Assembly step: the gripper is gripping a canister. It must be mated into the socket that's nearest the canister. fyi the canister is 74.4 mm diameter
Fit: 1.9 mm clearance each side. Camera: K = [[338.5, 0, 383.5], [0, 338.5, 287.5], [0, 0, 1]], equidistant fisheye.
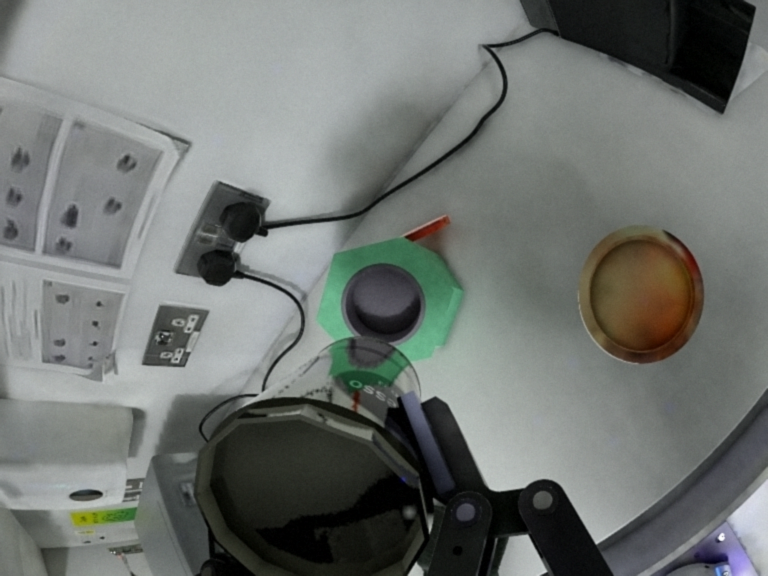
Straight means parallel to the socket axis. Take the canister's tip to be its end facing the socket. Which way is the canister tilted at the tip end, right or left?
Left
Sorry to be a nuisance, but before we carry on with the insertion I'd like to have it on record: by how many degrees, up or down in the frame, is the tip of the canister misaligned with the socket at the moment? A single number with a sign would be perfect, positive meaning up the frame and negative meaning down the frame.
-6°
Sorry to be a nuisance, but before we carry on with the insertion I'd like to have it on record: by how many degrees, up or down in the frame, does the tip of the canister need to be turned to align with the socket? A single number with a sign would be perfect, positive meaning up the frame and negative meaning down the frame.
+6°
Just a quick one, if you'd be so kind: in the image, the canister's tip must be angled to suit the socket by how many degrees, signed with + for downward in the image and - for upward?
-6°
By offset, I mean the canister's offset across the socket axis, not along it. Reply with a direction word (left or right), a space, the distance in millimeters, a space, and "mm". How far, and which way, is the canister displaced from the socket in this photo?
right 4.3 mm
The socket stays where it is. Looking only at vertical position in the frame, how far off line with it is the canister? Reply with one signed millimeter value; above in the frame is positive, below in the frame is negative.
-34.0 mm
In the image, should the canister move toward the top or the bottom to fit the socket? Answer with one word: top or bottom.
top
